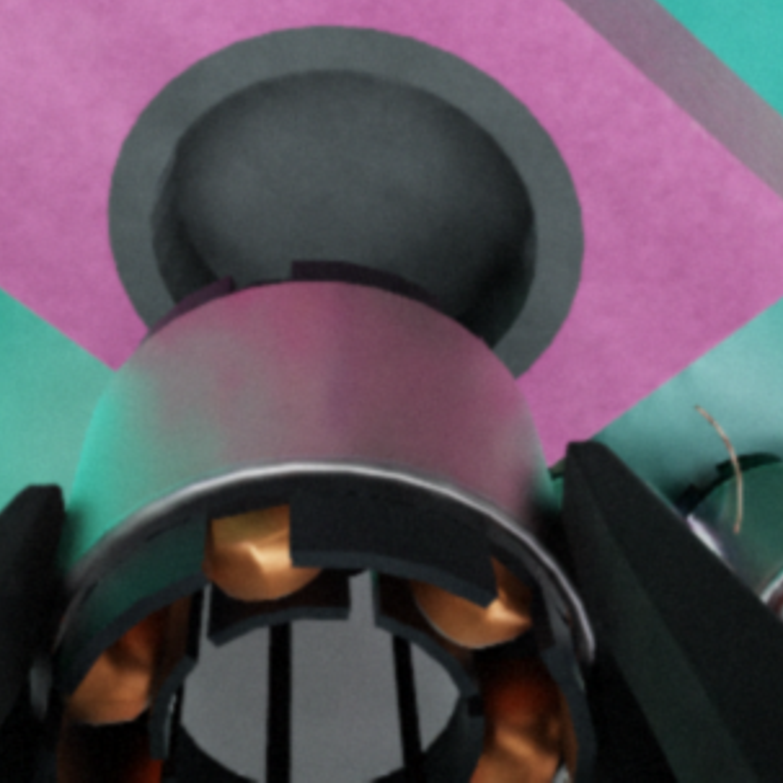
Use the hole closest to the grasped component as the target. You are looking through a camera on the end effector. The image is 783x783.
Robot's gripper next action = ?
Swing the grasped component's back end 7.0 deg to the left and 6.7 deg away from the viewer, pivoting on its leading end. Then slide it straight in.
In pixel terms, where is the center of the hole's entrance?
(341, 245)
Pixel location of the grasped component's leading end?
(311, 436)
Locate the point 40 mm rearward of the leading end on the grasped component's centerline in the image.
(317, 762)
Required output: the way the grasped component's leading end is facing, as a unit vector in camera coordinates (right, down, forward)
[-0.02, -0.38, 0.93]
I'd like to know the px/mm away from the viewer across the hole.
6.7
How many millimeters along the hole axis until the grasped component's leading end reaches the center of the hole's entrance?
34.9 mm
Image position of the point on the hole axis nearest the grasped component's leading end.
(304, 432)
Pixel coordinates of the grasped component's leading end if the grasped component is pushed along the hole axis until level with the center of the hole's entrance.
(347, 248)
